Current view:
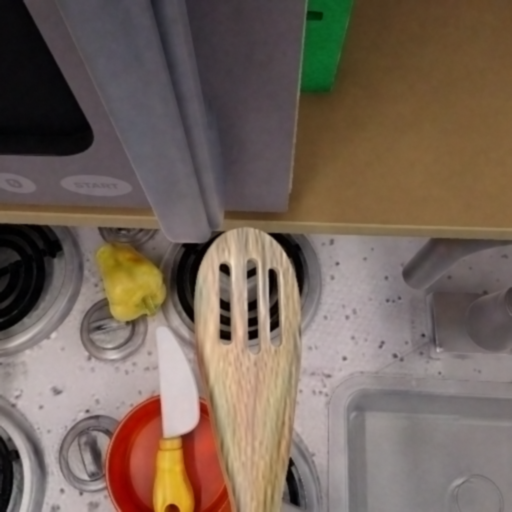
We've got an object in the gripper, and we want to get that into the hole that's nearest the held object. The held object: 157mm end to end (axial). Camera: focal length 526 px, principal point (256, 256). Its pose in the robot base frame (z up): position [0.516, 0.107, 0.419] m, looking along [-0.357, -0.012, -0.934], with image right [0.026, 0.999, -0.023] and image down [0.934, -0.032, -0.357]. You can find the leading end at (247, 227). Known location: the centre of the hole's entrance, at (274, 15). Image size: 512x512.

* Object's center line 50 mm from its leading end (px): (250, 398)
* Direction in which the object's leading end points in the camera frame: [-0.03, -0.96, 0.29]
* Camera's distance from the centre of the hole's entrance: 19.7 cm
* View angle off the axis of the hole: 45 degrees
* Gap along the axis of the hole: 75.0 mm
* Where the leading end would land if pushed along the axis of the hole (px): (242, 34)
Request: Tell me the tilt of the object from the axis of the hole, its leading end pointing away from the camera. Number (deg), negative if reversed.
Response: -4
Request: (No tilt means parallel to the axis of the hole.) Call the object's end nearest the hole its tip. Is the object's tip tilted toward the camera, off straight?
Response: Yes.
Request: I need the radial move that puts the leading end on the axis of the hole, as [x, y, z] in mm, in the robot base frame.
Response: [0.0, 11.3, 8.0]
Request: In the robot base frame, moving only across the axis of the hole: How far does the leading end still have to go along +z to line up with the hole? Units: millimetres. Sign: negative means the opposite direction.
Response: 8.0
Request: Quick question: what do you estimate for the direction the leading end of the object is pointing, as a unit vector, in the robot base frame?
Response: [-1.00, 0.00, 0.07]
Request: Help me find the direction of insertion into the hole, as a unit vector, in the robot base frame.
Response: [-1.00, 0.00, 0.00]
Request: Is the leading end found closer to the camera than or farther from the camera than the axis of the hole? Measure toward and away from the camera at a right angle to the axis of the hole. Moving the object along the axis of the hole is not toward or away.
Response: Farther
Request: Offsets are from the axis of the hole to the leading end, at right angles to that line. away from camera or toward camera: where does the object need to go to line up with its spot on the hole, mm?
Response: toward camera, 7.9 mm
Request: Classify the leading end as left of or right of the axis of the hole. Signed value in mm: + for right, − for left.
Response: -11.4
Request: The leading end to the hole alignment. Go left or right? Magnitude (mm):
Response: Right, 11.4 mm
